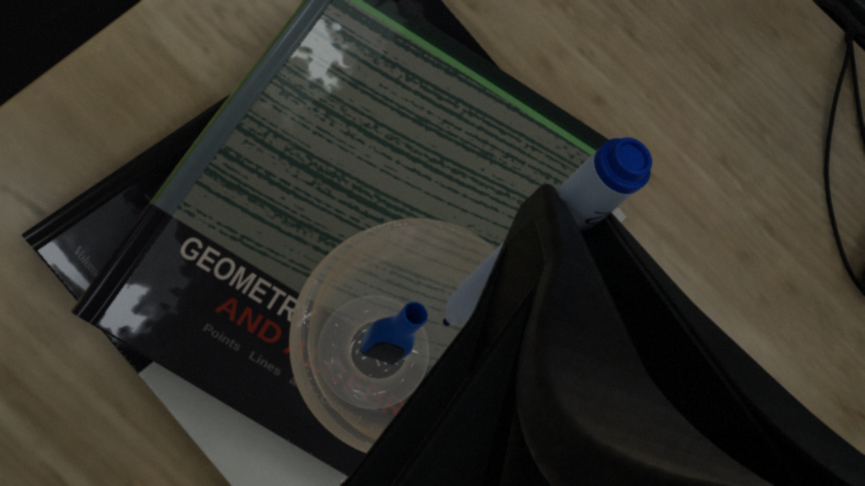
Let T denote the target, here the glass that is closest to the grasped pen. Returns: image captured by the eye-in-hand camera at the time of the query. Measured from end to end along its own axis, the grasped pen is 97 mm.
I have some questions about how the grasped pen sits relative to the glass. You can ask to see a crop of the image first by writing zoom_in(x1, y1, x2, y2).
zoom_in(220, 96, 610, 486)
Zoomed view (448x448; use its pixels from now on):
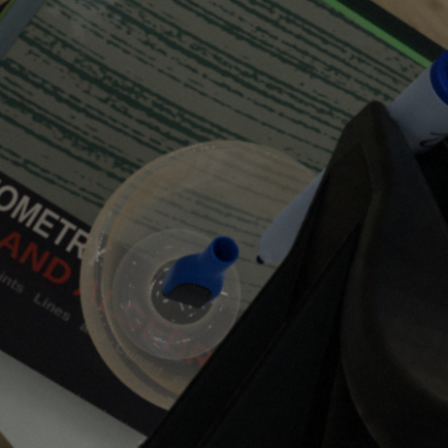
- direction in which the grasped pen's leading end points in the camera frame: [-0.31, 0.39, 0.86]
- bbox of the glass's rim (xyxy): [102, 147, 353, 406]

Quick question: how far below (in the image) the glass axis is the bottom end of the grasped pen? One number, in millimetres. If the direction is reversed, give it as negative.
-1

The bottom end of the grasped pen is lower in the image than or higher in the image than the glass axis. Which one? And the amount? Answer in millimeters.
1 mm higher
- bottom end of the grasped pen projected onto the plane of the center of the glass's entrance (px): (236, 269)
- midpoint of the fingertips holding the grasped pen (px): (392, 124)

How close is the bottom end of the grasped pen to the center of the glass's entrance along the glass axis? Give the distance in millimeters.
Unclear when looking along the axis: probably 27 to 51 mm. A look from the side would help.
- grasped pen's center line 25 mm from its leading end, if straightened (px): (284, 250)
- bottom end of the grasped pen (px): (259, 260)

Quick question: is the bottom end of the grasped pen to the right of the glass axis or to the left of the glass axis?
right

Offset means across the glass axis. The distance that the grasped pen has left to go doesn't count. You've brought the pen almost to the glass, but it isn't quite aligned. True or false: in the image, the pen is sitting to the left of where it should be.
False
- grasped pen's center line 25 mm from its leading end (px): (296, 227)
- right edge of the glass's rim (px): (355, 274)

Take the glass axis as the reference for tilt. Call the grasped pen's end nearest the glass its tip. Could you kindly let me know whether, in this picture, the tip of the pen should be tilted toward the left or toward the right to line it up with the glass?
The tip should be tilted toward the right.

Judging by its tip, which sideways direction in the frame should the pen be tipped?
Right
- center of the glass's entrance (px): (232, 272)
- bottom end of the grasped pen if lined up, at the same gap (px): (255, 264)

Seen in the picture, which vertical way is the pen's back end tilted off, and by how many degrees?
Up, 12°

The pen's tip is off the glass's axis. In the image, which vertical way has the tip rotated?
Down
